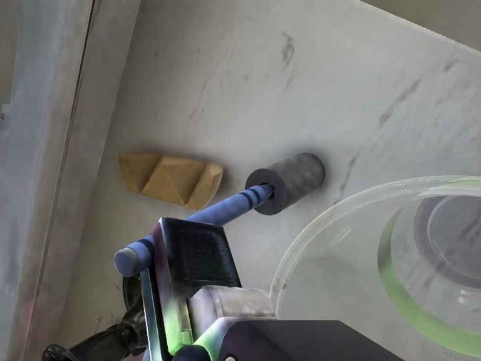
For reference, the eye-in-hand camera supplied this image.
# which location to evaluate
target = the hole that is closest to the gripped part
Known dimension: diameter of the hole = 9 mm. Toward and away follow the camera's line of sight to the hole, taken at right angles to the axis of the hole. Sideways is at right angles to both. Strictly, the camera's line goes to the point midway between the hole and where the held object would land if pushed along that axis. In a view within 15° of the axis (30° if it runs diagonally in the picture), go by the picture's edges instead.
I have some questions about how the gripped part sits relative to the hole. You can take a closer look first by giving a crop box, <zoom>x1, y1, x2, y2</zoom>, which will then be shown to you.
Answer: <zoom>220, 130, 320, 230</zoom>
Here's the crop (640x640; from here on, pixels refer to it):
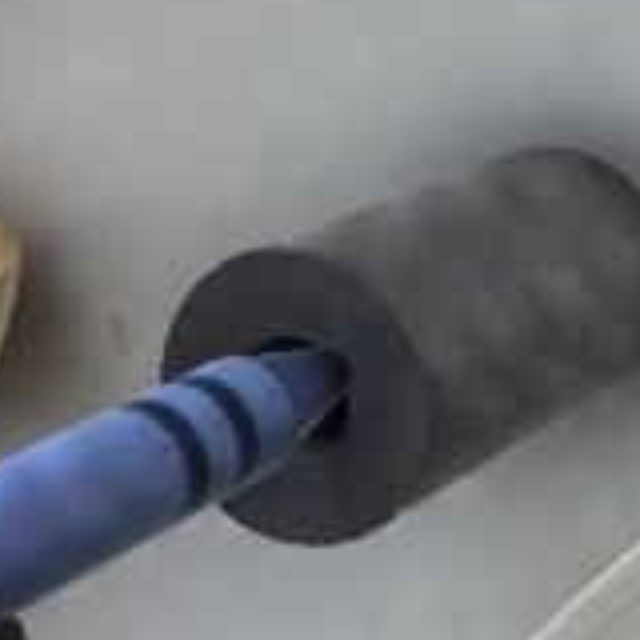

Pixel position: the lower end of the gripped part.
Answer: x=331, y=370

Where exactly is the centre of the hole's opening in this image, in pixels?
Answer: x=291, y=399

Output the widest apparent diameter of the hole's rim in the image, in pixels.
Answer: 130 px

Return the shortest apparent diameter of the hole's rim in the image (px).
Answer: 111 px

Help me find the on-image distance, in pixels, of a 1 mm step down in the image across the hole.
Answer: 14.5

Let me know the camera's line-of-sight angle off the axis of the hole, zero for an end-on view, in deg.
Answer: 32 degrees

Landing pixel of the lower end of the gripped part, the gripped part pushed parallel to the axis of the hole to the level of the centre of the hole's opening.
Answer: x=346, y=363

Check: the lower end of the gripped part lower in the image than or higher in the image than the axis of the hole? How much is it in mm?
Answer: higher, 1 mm

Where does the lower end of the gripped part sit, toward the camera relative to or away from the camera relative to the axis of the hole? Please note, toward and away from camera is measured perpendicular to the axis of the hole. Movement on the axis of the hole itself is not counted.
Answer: toward

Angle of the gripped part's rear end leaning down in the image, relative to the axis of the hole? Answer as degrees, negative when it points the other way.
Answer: 1

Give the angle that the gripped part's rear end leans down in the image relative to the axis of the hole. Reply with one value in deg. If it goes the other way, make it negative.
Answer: 1

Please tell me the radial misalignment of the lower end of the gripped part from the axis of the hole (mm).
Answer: 5 mm
